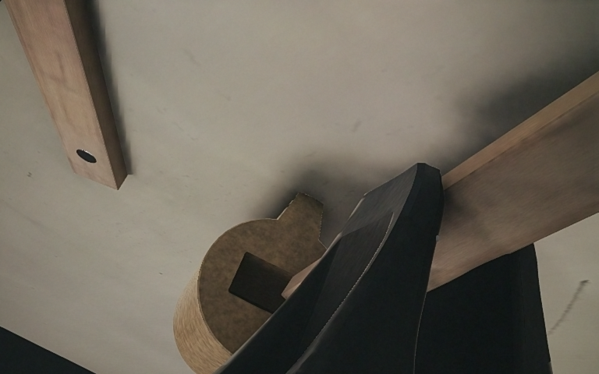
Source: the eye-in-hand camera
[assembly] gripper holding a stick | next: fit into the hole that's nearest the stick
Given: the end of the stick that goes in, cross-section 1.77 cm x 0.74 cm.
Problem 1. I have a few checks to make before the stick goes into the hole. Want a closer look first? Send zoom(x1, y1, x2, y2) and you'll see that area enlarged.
zoom(180, 154, 400, 374)
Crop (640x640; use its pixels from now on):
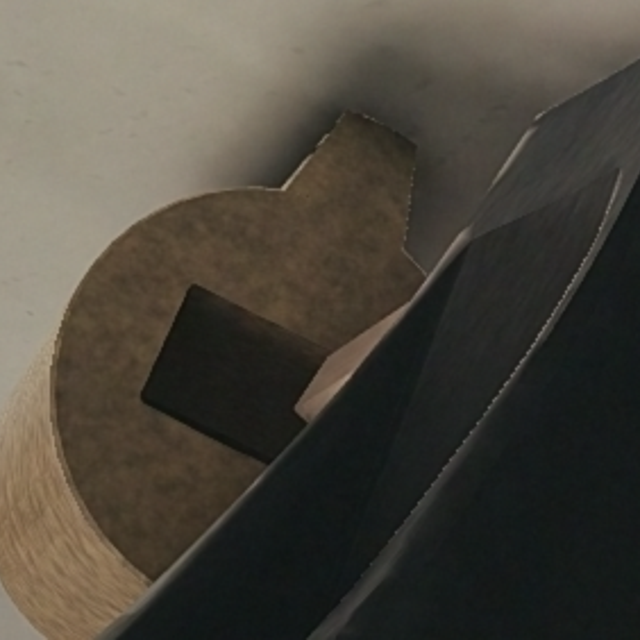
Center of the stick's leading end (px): (380, 444)
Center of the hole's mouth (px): (274, 394)
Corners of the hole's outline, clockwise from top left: (191, 281), (404, 387), (359, 509), (136, 402)
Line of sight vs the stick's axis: 36.3°
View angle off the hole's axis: 22.1°
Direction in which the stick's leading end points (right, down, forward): [-0.50, 0.45, 0.74]
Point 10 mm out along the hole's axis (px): (307, 367)
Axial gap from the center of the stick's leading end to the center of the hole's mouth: 4.6 mm
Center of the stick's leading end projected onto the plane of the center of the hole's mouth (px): (363, 455)
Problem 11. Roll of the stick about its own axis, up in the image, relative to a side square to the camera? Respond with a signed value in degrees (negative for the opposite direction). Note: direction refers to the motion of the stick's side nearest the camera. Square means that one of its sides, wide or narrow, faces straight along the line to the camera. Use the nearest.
-24.2
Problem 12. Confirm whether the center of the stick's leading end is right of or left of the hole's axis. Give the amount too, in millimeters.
Right, 8.9 mm
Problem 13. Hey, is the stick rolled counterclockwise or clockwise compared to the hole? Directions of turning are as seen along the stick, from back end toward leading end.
Clockwise
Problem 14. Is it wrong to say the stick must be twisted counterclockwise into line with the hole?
No
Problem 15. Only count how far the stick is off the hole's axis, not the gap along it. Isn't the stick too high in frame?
No
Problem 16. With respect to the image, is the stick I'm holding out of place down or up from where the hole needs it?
down
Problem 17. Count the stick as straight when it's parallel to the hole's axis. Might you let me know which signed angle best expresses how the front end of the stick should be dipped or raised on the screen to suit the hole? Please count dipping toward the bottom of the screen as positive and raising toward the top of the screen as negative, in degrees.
-5.5°
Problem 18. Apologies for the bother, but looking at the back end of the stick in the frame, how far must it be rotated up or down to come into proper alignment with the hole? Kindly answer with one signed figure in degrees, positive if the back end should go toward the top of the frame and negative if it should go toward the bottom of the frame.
-5.5°
